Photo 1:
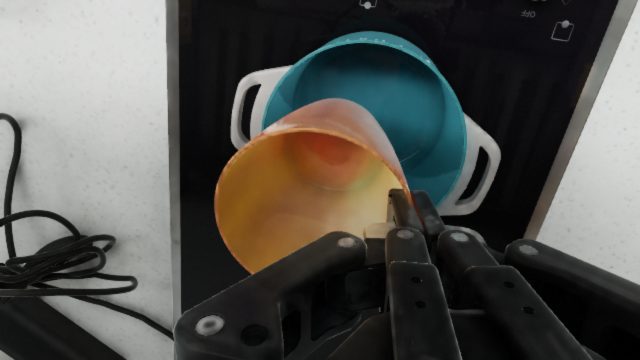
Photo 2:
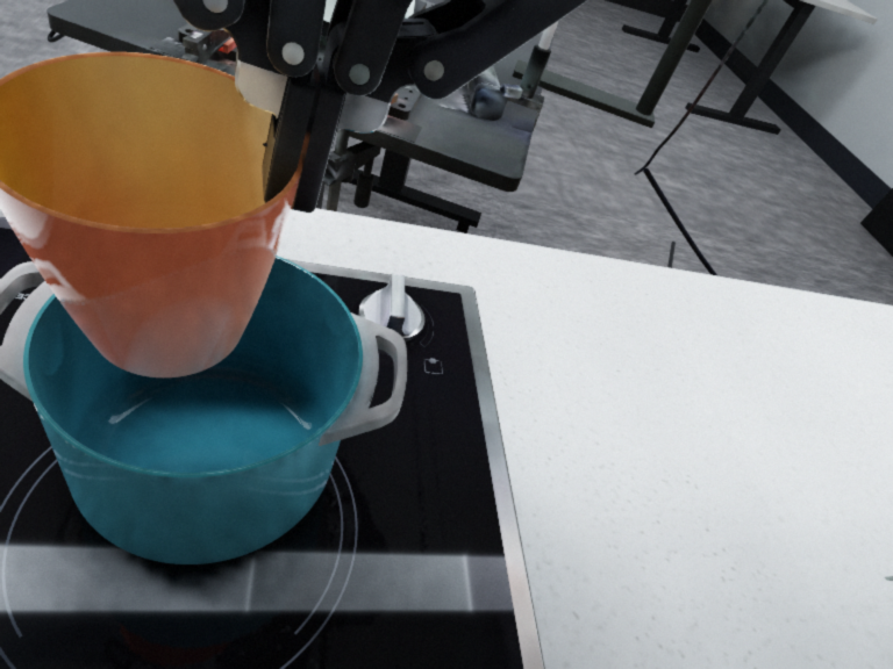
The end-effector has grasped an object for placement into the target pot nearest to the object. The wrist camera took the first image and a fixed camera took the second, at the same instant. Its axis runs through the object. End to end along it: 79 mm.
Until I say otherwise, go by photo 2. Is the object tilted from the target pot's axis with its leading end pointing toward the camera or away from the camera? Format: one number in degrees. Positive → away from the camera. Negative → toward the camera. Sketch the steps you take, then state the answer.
Leading end at (170, 322)
50 mm back along its center line: (159, 215)
If it were straight, that would be at (162, 207)
The difference has a component of 7.5 px toward the camera
At about 2.0 px/mm, that's 7.5 / 2.0 = 3.8 mm
Its rear end leans asin(3.8 / 50) = 4° that way, so its leading end points away from the camera
So: 4
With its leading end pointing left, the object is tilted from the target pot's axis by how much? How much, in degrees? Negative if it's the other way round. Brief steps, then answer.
Leading end at (170, 322)
50 mm back along its center line: (159, 215)
If it were straight, that would be at (162, 207)
The difference has a component of 3.0 px left
At about 3.69 px/mm, that's 3.0 / 3.69 = 0.8 mm
Its rear end leans asin(0.8 / 50) = 1° that way, so its leading end points right
So: -1
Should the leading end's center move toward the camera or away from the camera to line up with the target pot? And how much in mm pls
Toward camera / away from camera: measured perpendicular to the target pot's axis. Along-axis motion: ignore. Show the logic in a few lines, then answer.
Photo 2: leading end at (170, 322), target pot at (208, 339)
Photo 1: leading end at (336, 141), target pot at (360, 147)
Let g be the gap along the axis, d the offset away from photo 2's camera, and s the offset to the right in photo 2
s ≈ -12.6 mm
In photo 2 it looks 6.2 mm out along the axis: 0.68 g + 0.73 d + 0.03 s = 6.2
In photo 1 it looks -0.5 mm out along the axis: 0.35 g - 0.92 d - 0.2 s = -0.5
Solving: g = 4.4 mm, d = 4.9 mm
So: toward, 4.9 mm
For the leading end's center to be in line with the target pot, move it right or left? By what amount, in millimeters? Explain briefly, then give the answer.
Leading end at (170, 322), target pot at (208, 339)
Gap along the axis ≈ 4.3 mm
Pushed straight in, it lands at (171, 330)
Its miss has a component of 37.3 px left
Scale that way ≈ 2.97 px/mm
Offset = 37.3 / 2.97 = 12.6 mm
So: right, 12.6 mm
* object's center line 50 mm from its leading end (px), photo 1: (322, 186)
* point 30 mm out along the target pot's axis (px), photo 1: (356, 167)
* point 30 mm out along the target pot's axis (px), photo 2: (208, 278)
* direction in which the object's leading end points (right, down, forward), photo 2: [-0.27, 0.63, 0.73]
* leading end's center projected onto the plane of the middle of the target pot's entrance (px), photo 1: (337, 139)
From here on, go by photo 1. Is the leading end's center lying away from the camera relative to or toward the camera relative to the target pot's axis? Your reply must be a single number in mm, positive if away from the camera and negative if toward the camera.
-1.1
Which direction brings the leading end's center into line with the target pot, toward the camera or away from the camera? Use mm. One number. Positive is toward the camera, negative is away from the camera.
-1.1
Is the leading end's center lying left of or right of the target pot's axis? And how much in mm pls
left, 13.5 mm
